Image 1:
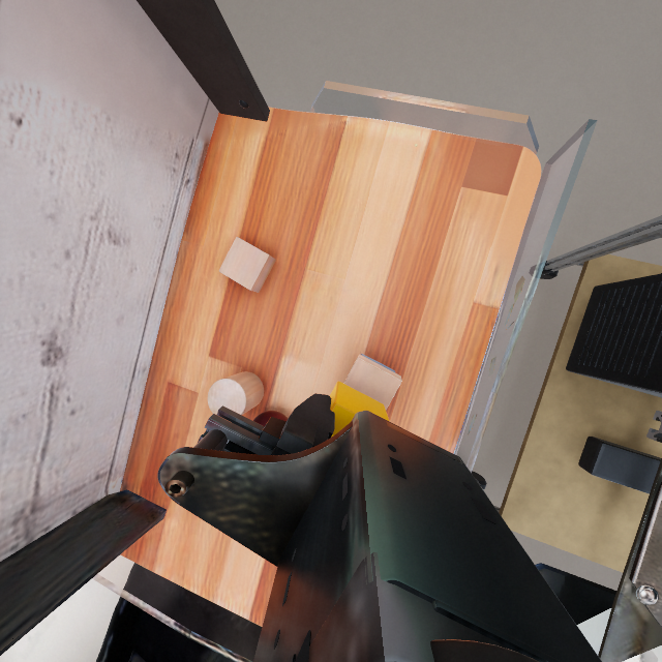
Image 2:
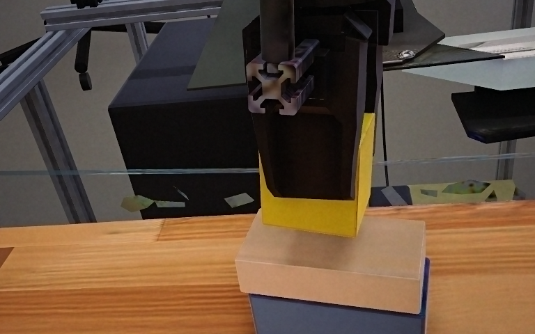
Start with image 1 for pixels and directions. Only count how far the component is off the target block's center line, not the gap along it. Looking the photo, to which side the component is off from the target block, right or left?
Left
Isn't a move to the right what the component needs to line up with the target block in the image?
Yes
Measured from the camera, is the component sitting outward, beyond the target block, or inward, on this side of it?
Inward
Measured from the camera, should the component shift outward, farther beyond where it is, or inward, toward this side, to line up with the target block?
Outward
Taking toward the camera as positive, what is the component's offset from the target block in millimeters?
2.9 mm
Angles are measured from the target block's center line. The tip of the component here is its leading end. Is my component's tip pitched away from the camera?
No.
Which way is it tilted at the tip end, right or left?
left
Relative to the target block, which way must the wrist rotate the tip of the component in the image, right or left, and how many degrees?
Right, 8 degrees
